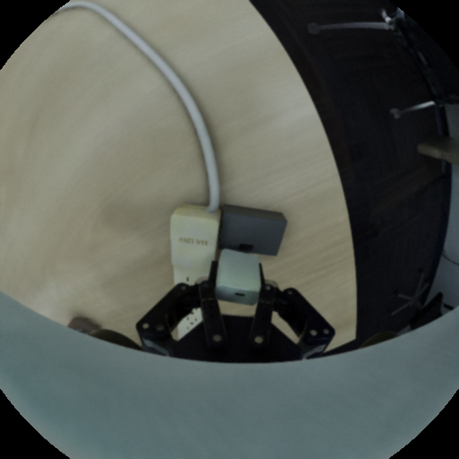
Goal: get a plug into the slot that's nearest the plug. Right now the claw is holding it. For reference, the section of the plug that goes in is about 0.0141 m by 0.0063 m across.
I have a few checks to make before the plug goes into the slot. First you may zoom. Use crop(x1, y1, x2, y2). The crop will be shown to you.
crop(180, 200, 280, 300)
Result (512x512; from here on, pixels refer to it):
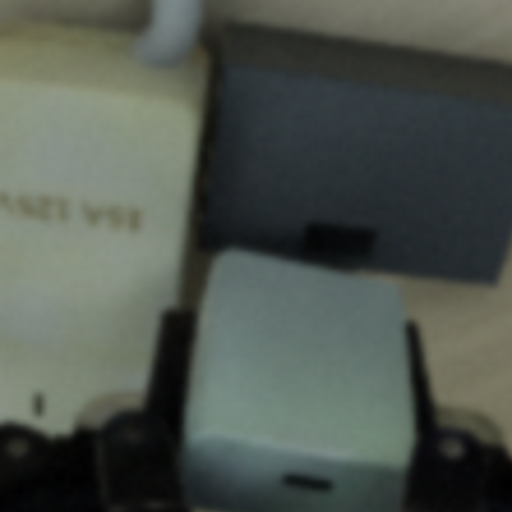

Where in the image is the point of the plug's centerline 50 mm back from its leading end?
(299,434)

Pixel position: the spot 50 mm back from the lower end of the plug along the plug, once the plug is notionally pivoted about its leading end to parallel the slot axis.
(310,416)

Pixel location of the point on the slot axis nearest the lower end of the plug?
(340,248)

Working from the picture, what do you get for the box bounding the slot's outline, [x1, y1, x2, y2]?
[301, 221, 377, 258]

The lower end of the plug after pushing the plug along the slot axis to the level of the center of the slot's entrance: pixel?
(300,248)

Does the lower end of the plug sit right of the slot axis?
No

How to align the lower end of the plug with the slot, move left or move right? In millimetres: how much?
Right, 8.4 mm

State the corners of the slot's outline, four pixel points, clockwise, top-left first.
(307,221), (377,230), (370,258), (301,250)

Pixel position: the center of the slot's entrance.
(339,240)

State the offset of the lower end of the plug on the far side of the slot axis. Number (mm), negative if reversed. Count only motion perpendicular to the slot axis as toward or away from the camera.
1.1

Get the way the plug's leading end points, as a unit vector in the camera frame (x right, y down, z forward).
[0.04, -0.54, 0.84]

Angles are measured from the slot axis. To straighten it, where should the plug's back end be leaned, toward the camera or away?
It should be leaned toward the camera.

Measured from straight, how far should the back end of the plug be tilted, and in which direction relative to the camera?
5°, toward the camera

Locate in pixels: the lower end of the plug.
(301,256)

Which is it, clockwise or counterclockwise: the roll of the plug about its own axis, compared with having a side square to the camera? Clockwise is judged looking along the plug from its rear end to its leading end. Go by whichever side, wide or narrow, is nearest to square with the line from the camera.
Clockwise
